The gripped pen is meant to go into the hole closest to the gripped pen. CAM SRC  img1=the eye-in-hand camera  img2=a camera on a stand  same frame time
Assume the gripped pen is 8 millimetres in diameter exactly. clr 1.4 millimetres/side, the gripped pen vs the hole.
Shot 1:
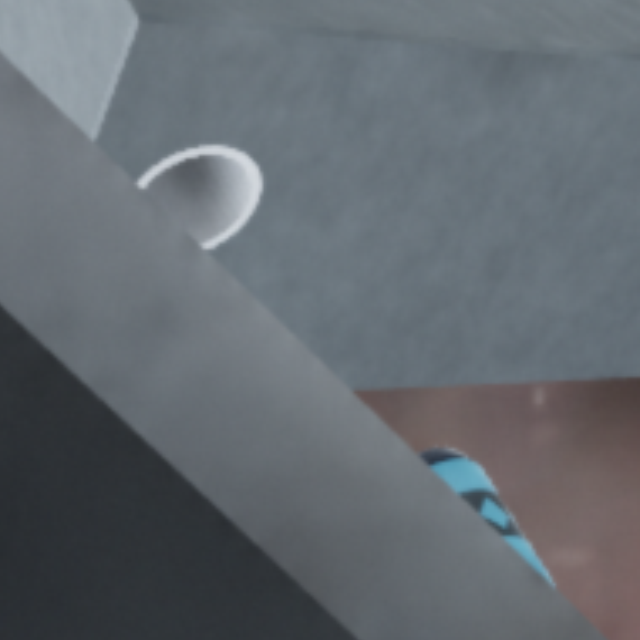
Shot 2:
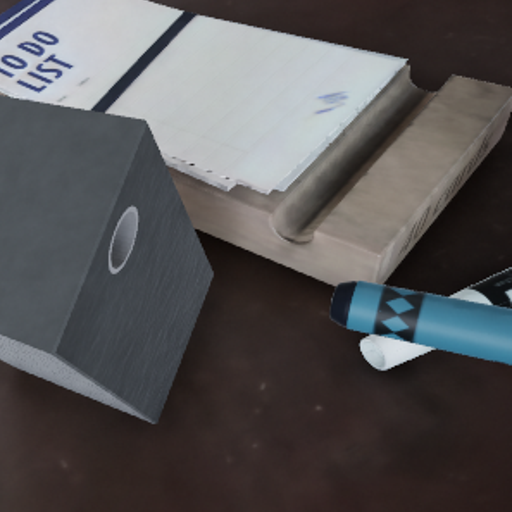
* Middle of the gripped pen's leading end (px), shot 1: (424, 469)
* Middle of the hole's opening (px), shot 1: (192, 203)
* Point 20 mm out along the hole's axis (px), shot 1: (285, 368)
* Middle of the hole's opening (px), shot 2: (123, 240)
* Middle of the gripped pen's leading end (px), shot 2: (331, 300)
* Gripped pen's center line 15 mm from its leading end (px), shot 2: (446, 323)
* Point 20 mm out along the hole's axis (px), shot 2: (241, 272)
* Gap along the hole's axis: 33 mm
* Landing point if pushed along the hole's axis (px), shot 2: (133, 246)
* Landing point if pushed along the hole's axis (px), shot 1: (263, 195)

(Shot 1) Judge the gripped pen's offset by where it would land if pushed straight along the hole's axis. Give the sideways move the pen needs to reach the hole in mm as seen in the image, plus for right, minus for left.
-6 mm

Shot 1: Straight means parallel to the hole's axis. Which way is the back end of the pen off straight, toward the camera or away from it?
Toward the camera, by 5°.

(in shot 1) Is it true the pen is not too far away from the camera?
No

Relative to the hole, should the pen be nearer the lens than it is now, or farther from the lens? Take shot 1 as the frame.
Nearer
